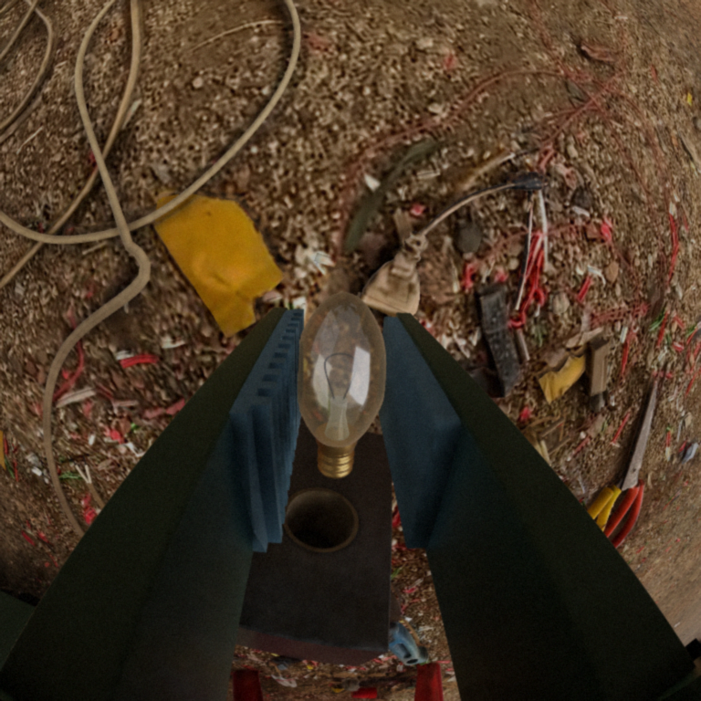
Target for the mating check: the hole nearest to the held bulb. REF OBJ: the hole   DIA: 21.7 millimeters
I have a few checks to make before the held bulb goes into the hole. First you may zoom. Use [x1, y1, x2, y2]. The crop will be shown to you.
[170, 130, 600, 560]
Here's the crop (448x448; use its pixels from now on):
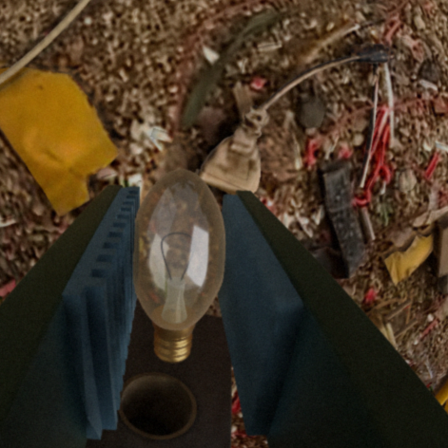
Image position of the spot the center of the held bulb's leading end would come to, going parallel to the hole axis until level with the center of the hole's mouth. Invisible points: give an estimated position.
[156, 404]
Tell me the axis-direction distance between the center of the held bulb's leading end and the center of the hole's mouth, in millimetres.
24.0
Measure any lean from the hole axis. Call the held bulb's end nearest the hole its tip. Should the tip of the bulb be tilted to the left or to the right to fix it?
The tip should be tilted to the left.
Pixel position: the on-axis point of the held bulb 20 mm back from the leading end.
[175, 292]
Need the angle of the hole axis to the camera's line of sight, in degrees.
32
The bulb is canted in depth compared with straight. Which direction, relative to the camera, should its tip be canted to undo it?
Away from the camera
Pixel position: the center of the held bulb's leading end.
[171, 358]
